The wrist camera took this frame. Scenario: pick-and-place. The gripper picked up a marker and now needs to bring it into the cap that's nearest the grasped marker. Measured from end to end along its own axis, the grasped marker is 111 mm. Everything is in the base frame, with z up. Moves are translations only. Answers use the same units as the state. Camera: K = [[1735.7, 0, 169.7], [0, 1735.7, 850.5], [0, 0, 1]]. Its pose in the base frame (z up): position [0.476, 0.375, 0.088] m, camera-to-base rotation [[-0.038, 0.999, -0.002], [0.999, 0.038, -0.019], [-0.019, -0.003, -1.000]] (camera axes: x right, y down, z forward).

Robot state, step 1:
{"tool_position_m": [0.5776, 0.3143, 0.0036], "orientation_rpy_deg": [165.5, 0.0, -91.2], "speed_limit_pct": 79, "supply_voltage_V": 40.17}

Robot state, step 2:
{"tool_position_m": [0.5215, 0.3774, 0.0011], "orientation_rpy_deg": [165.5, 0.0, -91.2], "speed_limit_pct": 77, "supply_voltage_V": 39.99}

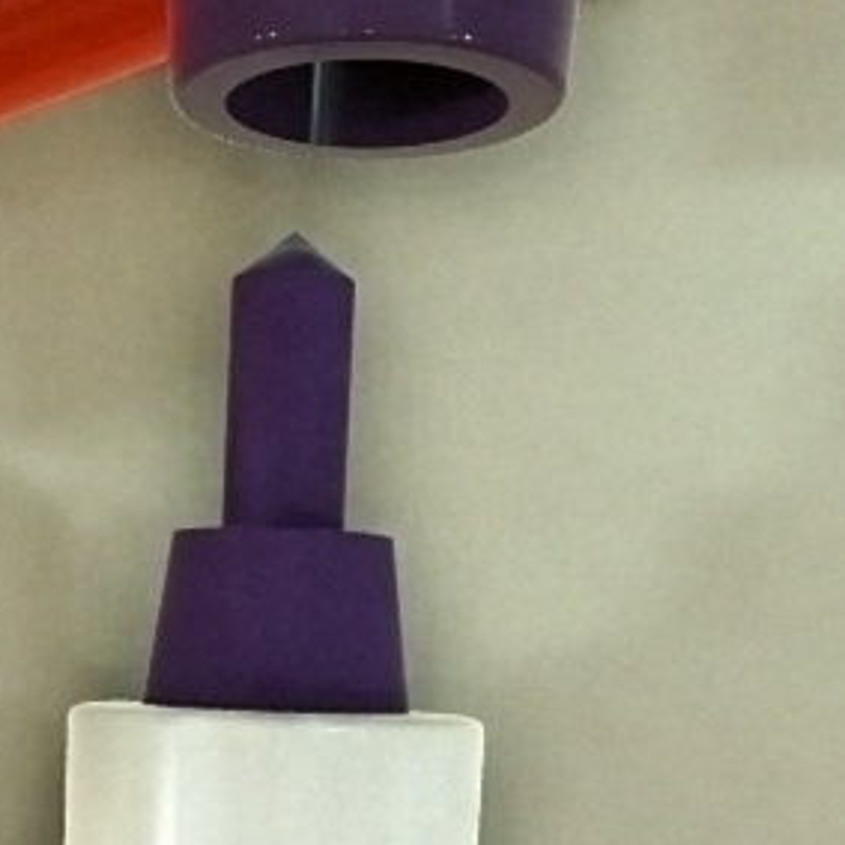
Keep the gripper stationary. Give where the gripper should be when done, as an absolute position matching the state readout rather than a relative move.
[0.5215, 0.3774, 0.0011]
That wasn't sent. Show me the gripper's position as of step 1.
[0.5776, 0.3143, 0.0036]
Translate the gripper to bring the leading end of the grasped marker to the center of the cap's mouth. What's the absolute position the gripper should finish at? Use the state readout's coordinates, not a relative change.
[0.5166, 0.3800, 0.0014]
